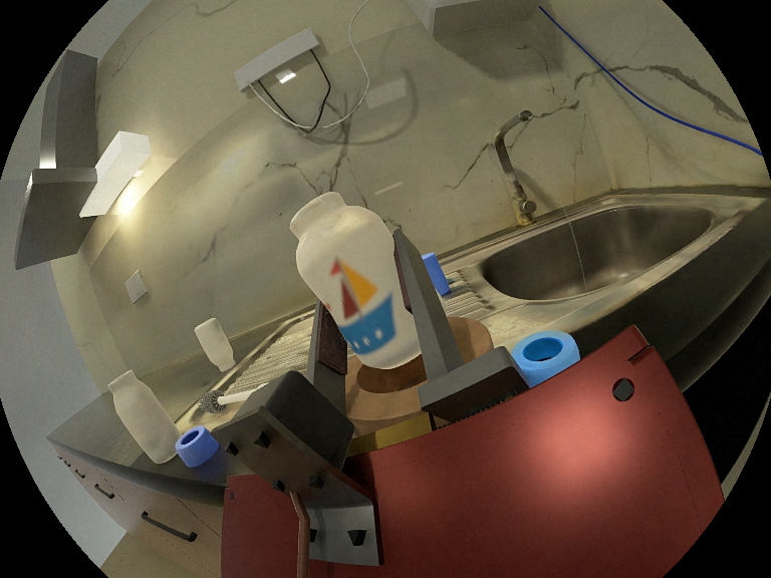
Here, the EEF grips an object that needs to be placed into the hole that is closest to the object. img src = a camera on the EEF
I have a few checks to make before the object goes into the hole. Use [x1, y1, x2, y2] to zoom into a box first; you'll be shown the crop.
[260, 130, 590, 460]
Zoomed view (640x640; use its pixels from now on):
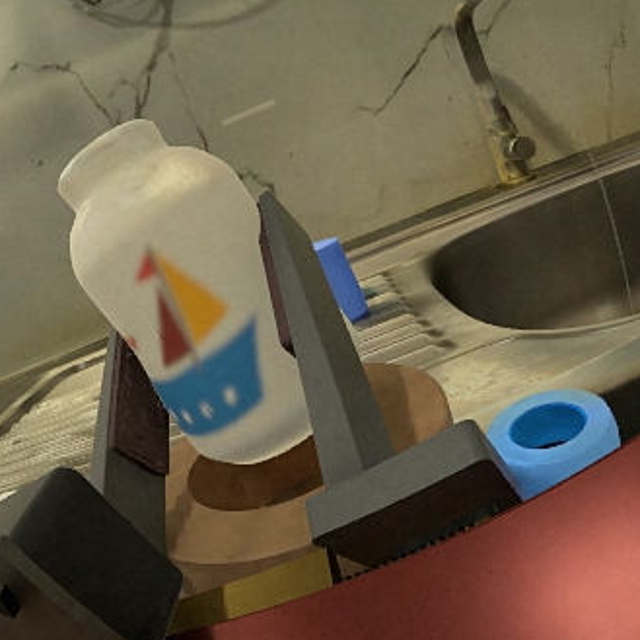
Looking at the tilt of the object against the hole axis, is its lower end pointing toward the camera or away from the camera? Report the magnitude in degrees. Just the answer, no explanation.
toward, 5 deg
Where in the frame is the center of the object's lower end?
(296, 416)
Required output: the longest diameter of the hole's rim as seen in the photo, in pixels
210 px
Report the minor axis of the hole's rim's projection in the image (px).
94 px
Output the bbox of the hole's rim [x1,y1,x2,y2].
[187, 389, 383, 511]
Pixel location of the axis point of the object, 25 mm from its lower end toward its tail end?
(246, 350)
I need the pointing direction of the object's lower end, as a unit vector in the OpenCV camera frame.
[0.59, 0.80, 0.12]
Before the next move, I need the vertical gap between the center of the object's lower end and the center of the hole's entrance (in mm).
4.4 mm
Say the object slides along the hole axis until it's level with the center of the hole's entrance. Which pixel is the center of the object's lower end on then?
(302, 429)
